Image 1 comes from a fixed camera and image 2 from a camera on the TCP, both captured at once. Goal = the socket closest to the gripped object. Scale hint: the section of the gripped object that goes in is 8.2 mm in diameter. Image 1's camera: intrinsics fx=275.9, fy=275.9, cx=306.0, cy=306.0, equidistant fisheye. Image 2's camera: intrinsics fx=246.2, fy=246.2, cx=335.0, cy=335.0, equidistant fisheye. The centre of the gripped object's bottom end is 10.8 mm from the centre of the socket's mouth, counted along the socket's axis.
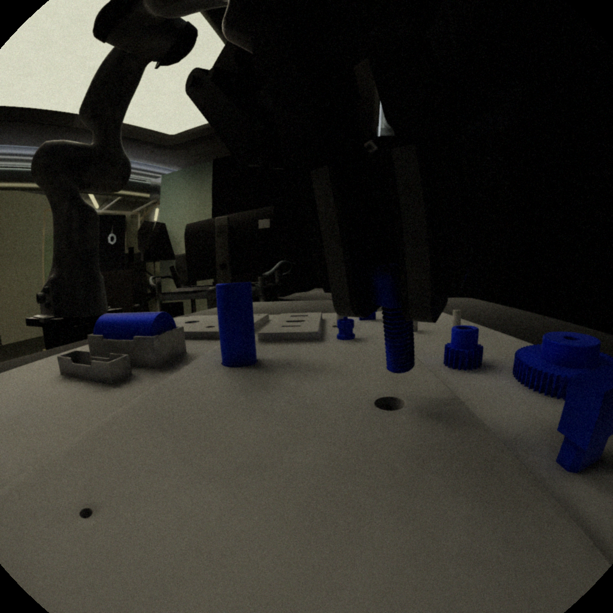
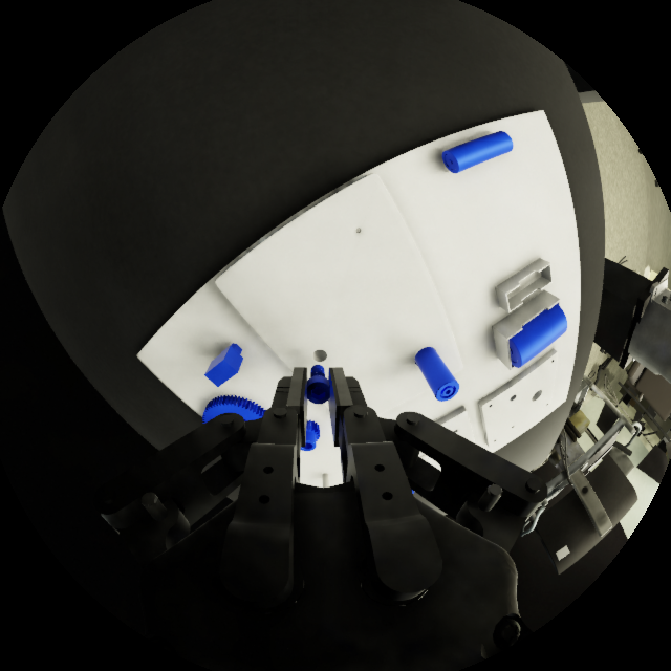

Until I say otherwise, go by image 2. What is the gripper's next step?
Swing the gripped object's tail end 15 deg away from the camera, pivoting on its leading end. Move the gripped object 1.6 mm right and 3.1 mm toward the camera. Then slide it straight in.
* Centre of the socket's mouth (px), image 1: [390, 403]
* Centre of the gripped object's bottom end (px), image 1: [400, 365]
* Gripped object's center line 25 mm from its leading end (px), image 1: [394, 281]
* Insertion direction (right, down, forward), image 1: [0.04, 0.99, 0.11]
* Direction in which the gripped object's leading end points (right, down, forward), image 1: [0.19, 0.93, 0.30]
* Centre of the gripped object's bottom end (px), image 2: [317, 370]
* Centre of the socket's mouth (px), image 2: [319, 356]
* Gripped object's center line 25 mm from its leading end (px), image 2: [318, 390]
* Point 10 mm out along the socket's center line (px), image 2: [320, 365]
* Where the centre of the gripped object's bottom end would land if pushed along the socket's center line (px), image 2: [317, 360]
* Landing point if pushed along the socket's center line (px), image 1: [398, 399]
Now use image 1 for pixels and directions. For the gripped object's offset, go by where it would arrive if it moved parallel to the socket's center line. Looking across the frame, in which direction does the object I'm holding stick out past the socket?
To the right.
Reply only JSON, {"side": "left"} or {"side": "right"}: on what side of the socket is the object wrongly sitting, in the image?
{"side": "right"}
